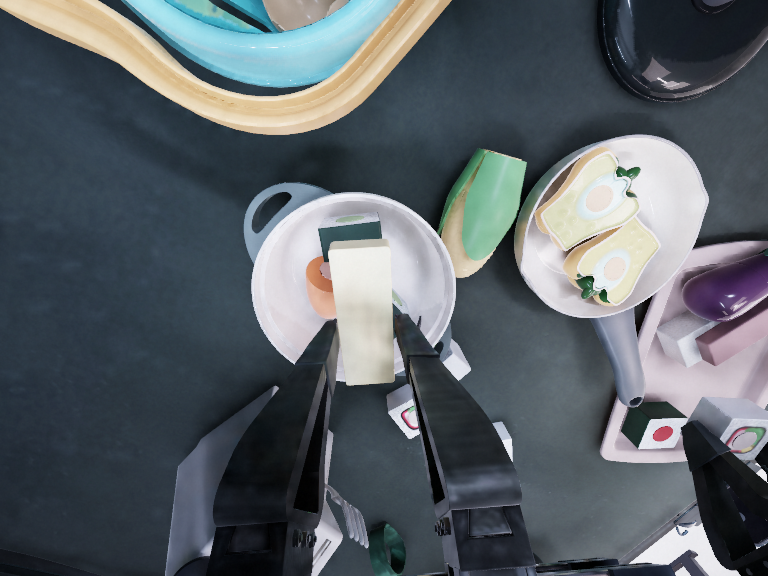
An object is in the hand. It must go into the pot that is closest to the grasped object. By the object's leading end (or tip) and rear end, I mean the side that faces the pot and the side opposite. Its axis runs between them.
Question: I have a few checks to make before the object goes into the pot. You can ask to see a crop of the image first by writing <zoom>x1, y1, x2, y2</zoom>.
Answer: <zoom>140, 110, 520, 490</zoom>
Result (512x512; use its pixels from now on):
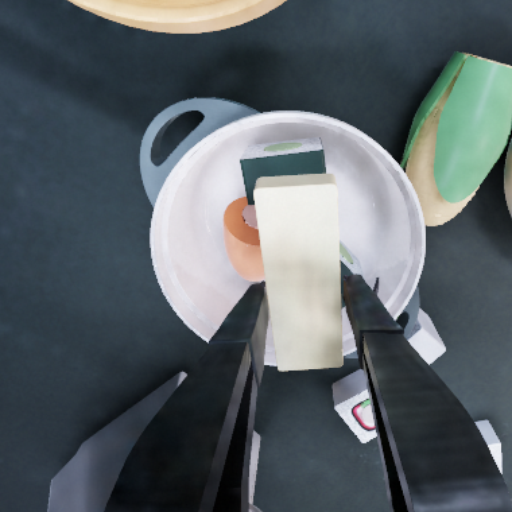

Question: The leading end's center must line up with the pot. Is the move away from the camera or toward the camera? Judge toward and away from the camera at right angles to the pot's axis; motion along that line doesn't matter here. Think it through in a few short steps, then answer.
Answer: Leading end at (303, 273), pot at (291, 254)
Gap along the axis ≈ 28.2 mm
Pushed straight in, it lands at (302, 244)
Its miss has a component of 10.3 px toward the camera
Scale that way ≈ 2.17 px/mm
Offset = 10.3 / 2.17 = 4.7 mm
Answer: away

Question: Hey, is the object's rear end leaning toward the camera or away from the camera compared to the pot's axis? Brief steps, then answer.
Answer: If it were straight, the object would be seen about 26° from end-on
It's seen about 33° from end-on
Its rear end leans 33 - 26 = 7° away from the camera, so its leading end points toward the camera
Answer: away

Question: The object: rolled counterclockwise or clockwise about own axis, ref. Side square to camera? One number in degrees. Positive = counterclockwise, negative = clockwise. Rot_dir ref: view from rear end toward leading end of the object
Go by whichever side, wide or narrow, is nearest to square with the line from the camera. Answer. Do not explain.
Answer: 4

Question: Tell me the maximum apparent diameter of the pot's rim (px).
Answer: 268 px

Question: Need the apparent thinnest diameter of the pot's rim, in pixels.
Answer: 245 px

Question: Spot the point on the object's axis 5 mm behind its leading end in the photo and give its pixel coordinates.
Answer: (303, 281)

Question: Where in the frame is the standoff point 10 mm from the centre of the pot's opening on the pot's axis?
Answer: (290, 264)

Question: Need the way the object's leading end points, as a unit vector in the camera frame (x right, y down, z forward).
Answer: [-0.05, -0.48, 0.88]

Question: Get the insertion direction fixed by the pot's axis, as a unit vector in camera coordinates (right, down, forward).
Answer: [-0.07, -0.37, 0.93]

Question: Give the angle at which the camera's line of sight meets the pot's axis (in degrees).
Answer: 23 degrees

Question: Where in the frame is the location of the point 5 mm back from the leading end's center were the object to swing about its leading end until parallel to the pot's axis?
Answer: (304, 279)

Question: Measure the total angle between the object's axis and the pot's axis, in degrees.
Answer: 7 degrees
